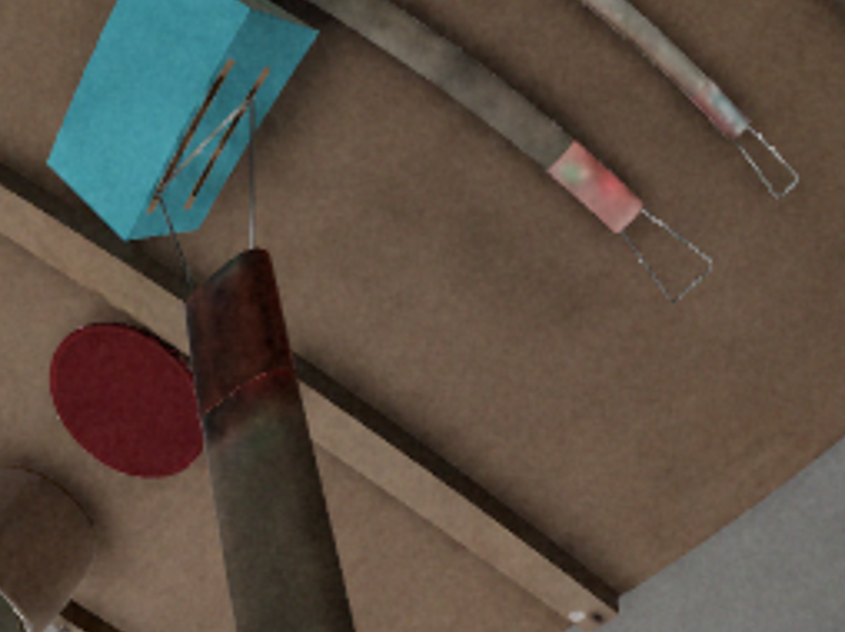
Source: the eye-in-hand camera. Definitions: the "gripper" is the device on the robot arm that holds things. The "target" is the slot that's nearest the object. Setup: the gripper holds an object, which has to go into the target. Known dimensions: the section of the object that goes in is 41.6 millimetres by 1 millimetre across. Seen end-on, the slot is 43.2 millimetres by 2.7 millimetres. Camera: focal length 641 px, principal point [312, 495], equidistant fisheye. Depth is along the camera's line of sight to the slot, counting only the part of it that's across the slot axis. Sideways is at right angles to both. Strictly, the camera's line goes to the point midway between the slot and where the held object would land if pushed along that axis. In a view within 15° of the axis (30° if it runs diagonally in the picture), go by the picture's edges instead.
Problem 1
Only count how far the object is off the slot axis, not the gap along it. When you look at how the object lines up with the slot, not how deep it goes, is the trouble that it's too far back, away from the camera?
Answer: No
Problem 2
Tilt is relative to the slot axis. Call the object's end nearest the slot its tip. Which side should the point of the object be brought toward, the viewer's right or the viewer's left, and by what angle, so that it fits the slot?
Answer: The viewer's left, 25°
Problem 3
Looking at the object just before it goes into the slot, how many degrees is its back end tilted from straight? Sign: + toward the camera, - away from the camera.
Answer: +22°
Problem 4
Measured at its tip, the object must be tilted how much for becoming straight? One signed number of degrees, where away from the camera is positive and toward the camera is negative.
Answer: -22°
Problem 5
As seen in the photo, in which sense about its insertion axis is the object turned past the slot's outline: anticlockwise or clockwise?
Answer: clockwise
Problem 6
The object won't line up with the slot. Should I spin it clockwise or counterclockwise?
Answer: Spin it 5° counterclockwise.
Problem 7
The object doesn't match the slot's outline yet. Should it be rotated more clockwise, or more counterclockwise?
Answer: It should be rotated more counterclockwise.
